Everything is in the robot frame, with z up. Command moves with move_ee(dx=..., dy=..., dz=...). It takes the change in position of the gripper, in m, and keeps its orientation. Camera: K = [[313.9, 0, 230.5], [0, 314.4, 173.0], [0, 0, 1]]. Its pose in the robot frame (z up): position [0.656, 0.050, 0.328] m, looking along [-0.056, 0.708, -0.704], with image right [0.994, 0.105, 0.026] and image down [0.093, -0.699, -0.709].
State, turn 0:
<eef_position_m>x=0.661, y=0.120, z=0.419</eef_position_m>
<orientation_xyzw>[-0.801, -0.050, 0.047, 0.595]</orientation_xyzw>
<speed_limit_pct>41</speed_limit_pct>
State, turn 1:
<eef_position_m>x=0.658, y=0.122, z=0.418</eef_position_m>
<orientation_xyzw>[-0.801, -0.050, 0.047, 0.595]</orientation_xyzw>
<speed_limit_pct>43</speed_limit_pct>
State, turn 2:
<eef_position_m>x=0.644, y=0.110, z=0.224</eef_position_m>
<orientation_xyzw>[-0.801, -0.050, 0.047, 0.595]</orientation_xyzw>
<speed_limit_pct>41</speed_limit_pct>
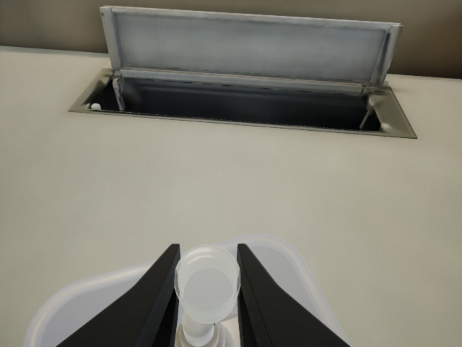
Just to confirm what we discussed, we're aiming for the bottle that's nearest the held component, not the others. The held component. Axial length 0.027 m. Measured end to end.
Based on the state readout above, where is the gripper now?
x=0.644, y=0.110, z=0.224

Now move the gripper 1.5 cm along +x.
move_ee(dx=0.015, dy=0.000, dz=0.000)
